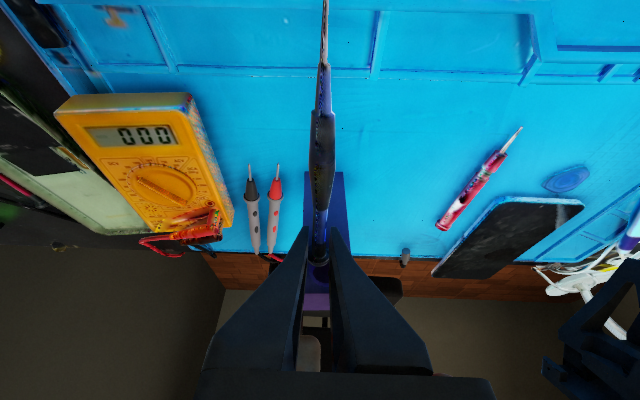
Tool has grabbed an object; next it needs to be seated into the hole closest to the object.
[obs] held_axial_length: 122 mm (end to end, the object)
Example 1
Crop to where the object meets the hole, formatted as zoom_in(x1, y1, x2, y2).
zoom_in(240, 180, 370, 310)
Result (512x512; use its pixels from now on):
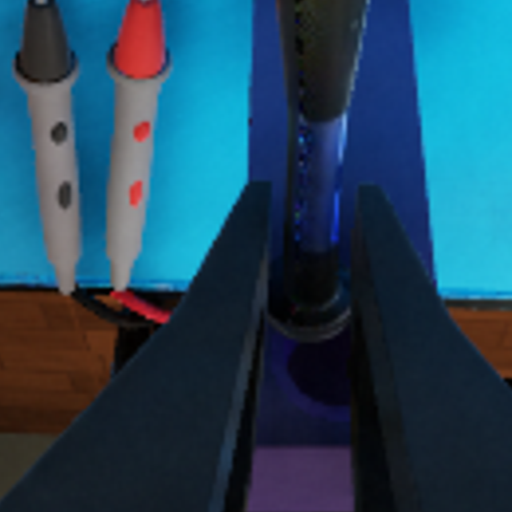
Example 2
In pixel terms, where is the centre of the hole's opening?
[339, 351]
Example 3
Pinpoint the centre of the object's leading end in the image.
[308, 304]
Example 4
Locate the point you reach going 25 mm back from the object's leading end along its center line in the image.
[312, 182]
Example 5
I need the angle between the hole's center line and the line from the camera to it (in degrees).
24
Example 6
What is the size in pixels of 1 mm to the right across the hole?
6.7
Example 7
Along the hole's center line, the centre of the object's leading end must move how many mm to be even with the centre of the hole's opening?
11 mm
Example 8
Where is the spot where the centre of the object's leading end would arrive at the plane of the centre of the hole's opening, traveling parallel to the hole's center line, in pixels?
[306, 339]
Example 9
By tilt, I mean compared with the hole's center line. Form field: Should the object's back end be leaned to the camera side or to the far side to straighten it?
The back end should be leaned 11° to the camera side.
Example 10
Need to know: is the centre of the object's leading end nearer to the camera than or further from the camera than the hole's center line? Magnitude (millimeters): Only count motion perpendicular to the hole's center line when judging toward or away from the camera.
1 mm further
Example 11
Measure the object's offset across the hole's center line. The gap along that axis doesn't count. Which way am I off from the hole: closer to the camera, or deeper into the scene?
Deeper into the scene.
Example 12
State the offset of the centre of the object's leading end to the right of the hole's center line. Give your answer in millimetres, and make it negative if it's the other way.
-5
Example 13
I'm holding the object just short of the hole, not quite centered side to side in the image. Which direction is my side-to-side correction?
Rightward.
